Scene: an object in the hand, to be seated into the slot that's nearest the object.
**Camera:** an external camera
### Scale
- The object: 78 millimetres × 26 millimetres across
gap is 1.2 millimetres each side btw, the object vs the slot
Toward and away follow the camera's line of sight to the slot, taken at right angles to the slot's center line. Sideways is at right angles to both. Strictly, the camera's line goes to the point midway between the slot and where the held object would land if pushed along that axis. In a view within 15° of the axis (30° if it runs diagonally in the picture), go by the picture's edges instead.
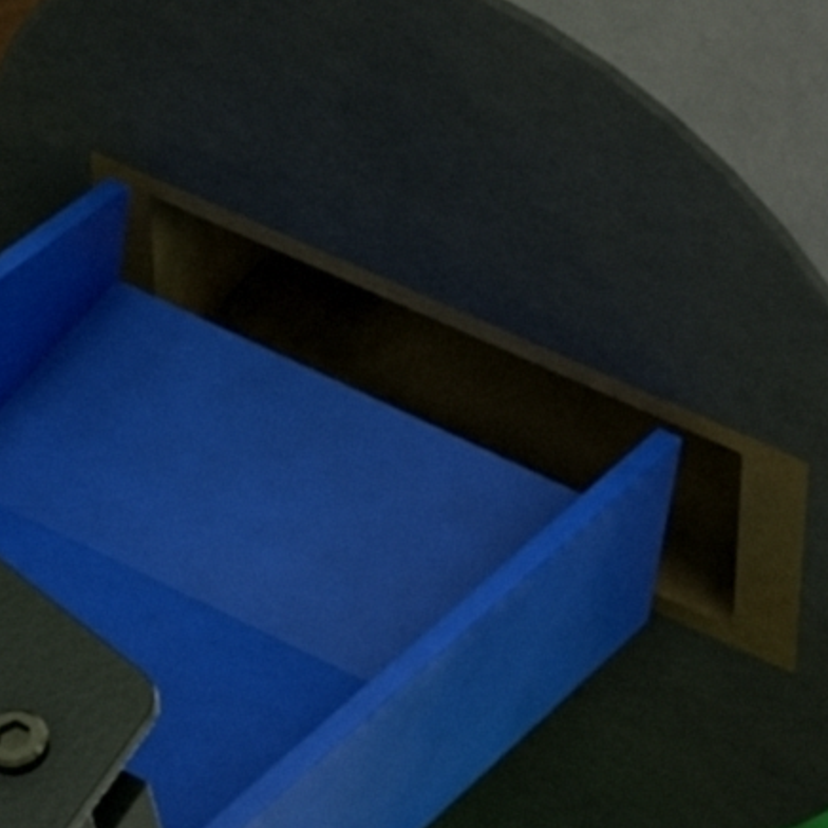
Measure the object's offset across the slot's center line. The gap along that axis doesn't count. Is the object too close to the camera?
Yes.
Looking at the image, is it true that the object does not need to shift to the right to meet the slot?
No
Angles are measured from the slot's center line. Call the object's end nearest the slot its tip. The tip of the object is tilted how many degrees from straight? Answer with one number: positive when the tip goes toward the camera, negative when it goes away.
-11°
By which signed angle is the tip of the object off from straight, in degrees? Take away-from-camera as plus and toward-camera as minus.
+11°
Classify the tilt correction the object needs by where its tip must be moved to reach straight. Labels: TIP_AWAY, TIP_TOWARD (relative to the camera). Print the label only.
TIP_TOWARD
